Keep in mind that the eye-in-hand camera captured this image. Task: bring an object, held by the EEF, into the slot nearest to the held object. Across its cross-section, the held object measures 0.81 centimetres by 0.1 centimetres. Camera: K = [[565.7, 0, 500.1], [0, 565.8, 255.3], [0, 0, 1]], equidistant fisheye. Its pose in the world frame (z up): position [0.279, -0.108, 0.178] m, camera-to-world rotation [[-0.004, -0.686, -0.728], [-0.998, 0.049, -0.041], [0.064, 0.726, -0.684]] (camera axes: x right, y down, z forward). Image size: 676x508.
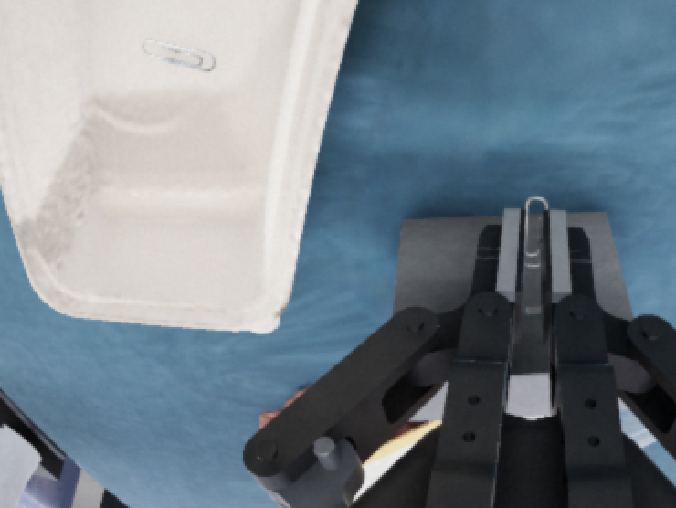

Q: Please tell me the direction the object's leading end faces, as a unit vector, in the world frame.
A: [-1.00, 0.01, 0.05]
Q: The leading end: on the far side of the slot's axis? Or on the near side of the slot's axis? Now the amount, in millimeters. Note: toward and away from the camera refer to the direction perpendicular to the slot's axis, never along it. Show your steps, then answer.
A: Leading end at (531, 266), slot at (540, 310)
Gap along the axis ≈ 21.3 mm
Pushed straight in, it lands at (529, 305)
Its miss has a component of 4.0 px to the far side
Scale that way ≈ 2.14 px/mm
Offset = 4.0 / 2.14 = 1.9 mm
So: Far side, 1.9 mm
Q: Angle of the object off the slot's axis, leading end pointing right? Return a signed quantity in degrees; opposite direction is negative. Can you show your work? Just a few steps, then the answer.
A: Leading end at (531, 266)
30 mm back along its center line: (535, 196)
If it were straight, that would be at (535, 199)
The difference has a component of 0.2 px right
At about 3.3 px/mm, that's 0.2 / 3.3 = 0.1 mm
Its back end leans asin(0.1 / 30) = 0° that way
So: 0
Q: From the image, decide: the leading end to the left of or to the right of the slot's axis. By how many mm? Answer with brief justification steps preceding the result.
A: Leading end at (531, 266), slot at (540, 310)
Gap along the axis ≈ 21.3 mm
Pushed straight in, it lands at (529, 305)
Its miss has a component of 10.7 px left
Scale that way ≈ 2.72 px/mm
Offset = 10.7 / 2.72 = 3.9 mm
So: Left, 3.9 mm
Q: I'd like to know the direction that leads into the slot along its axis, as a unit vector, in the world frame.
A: [-1.00, 0.00, 0.00]
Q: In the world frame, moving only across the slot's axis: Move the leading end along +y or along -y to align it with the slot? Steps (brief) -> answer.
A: Move right ≈ 3.9 mm, along [0.00, -0.99, 0.16]
Move to the far side ≈ -1.9 mm, along [0.00, -0.16, -0.99]
y: 3.9 × -0.99 + -1.9 × -0.16 = -3.6 mm
So: -y
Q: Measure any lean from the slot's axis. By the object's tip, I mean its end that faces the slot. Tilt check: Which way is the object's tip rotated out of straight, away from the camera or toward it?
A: The tip is rotated 3° toward the camera.
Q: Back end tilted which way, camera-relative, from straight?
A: Away from the camera.
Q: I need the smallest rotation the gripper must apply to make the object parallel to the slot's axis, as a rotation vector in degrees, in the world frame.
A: [0, -3, 1]
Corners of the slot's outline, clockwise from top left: (525, 307), (553, 305), (554, 313), (526, 314)
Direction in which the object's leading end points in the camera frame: [0.00, 0.72, 0.69]
